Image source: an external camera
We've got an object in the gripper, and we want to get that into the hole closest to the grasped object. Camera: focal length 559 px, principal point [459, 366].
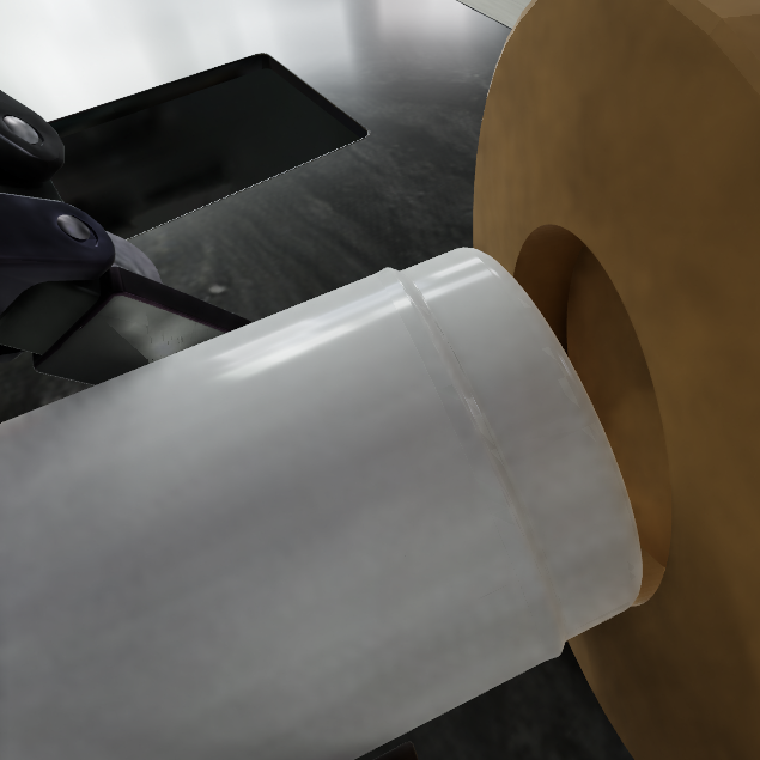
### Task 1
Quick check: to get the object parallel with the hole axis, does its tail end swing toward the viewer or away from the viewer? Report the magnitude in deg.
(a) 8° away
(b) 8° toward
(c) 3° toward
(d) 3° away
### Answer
c

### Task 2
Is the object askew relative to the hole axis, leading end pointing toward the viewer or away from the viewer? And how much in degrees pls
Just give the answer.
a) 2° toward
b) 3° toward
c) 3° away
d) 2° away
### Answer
b

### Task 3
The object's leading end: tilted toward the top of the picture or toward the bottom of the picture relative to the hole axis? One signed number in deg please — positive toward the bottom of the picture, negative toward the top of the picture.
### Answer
-12

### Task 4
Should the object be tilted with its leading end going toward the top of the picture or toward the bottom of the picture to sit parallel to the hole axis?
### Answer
Down

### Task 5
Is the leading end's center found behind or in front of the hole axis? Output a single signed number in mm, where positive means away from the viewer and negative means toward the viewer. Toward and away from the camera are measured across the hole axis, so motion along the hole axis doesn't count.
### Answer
-4

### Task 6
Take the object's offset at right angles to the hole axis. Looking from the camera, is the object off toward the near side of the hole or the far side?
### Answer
Near side
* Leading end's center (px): [540, 418]
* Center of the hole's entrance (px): [567, 411]
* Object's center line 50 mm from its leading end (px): [279, 536]
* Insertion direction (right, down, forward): [0.97, -0.19, 0.16]
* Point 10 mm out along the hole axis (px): [518, 422]
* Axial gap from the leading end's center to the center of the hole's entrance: 7 mm
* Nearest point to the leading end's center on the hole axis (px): [534, 419]
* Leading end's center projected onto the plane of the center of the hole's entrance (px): [574, 411]
